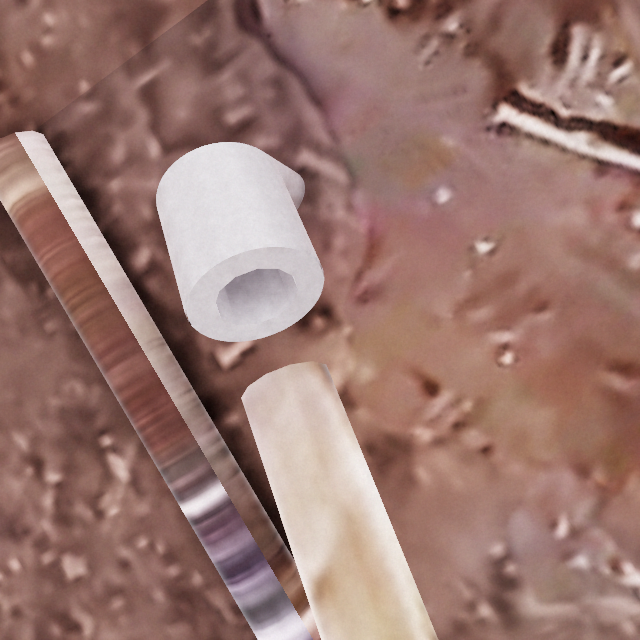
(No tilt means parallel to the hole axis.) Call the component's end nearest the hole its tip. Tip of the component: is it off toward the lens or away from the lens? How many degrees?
Toward the lens, 8°

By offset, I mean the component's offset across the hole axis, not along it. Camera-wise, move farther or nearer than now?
Farther
